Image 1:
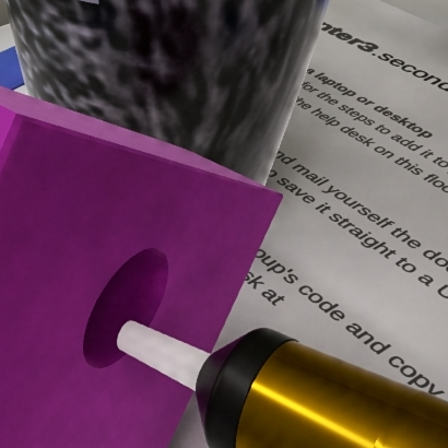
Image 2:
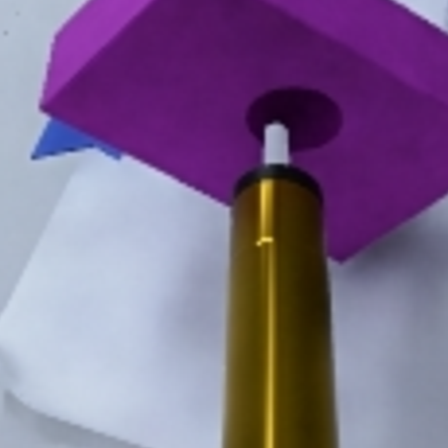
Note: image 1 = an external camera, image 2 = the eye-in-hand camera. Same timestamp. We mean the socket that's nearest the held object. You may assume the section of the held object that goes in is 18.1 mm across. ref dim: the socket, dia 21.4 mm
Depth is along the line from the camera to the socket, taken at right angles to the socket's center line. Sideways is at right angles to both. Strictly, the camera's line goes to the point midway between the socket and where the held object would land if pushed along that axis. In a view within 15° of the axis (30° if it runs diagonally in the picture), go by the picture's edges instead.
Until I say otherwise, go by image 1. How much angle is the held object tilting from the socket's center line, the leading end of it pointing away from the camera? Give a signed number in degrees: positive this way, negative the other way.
6.6
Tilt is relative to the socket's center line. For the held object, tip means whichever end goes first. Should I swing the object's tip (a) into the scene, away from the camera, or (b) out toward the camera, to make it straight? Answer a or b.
b
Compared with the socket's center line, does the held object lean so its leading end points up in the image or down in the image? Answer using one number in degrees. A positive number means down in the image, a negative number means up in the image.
6.3
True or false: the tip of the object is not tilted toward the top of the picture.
True
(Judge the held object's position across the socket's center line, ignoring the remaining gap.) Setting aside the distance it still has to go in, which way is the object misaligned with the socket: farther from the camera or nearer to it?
Nearer
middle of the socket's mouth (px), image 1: [127, 308]
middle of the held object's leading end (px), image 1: [126, 335]
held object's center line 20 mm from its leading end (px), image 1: [239, 390]
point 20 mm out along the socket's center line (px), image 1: [234, 376]
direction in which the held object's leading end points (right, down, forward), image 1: [-0.73, -0.23, 0.64]
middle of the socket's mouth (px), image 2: [294, 120]
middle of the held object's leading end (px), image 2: [275, 131]
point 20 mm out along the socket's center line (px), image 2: [293, 193]
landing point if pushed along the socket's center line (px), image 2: [276, 121]
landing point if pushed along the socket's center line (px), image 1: [111, 325]
